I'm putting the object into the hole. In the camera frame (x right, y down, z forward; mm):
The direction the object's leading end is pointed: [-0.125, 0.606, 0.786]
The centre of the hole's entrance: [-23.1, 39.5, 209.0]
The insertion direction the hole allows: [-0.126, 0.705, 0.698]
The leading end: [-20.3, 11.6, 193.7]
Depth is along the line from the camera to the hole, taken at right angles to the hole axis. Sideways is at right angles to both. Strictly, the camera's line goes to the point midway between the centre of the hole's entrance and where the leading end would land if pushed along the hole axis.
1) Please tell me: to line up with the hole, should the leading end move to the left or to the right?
Right
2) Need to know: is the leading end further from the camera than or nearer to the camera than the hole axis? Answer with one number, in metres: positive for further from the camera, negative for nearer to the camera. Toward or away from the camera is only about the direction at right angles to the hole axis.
+0.0088
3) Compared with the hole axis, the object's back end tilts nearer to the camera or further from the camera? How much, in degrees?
8 deg nearer
